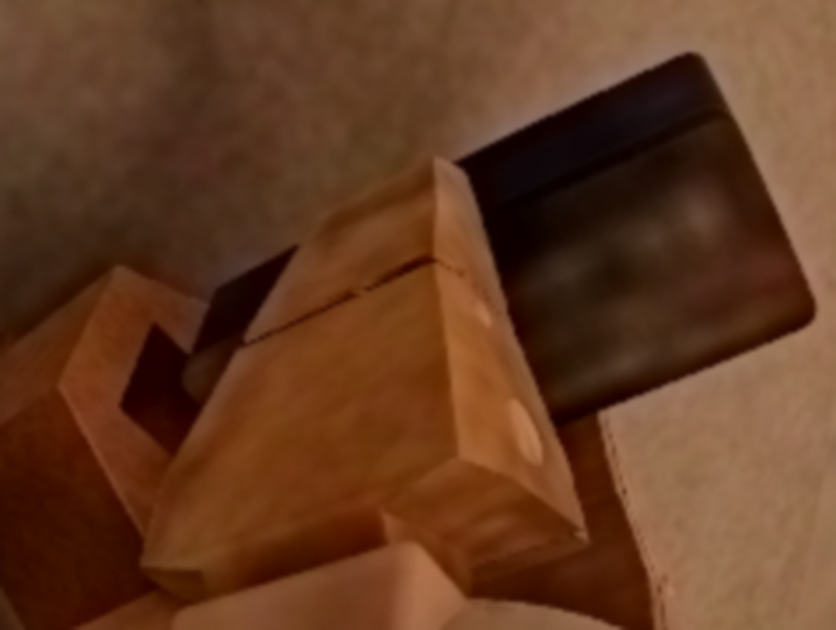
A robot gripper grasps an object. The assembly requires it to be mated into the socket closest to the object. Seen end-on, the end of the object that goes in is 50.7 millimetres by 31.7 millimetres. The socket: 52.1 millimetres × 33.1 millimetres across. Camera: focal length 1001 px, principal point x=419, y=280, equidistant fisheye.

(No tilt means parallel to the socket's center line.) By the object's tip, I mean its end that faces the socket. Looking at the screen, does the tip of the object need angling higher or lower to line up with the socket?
Lower
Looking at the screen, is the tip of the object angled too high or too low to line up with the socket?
Too high
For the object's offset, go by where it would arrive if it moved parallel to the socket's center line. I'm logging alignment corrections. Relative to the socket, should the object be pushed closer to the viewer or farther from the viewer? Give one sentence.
It should be pushed farther from the viewer.
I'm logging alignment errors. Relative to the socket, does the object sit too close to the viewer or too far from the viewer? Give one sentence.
It sits too close to the viewer.
